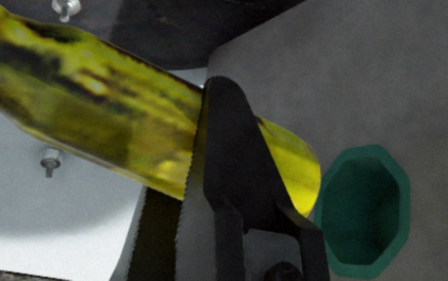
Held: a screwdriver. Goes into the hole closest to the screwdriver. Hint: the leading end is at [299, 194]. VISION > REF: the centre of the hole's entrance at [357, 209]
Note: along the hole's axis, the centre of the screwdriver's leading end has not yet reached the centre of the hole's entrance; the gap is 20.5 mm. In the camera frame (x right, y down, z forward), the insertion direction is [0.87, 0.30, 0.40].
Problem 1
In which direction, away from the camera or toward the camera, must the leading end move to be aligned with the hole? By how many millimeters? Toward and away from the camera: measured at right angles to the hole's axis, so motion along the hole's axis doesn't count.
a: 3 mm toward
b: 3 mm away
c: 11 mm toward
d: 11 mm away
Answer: b

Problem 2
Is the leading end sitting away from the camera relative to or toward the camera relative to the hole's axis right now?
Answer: toward

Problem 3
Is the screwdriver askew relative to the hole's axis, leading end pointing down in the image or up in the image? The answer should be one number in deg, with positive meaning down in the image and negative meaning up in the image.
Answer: 9

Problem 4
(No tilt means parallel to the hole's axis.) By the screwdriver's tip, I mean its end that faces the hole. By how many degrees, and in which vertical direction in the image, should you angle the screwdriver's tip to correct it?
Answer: 9° up

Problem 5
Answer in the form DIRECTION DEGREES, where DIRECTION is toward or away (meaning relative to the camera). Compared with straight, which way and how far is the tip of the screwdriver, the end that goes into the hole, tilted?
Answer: toward 7

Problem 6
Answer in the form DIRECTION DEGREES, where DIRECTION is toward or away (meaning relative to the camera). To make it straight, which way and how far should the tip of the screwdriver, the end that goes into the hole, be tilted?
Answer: away 7

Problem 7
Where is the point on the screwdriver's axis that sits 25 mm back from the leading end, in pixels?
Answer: [204, 149]

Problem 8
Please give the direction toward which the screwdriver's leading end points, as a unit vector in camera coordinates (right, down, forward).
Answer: [0.86, 0.44, 0.26]

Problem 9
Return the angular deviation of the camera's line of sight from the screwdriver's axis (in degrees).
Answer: 59 degrees

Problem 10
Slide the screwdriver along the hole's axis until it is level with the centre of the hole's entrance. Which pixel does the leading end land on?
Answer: [367, 212]
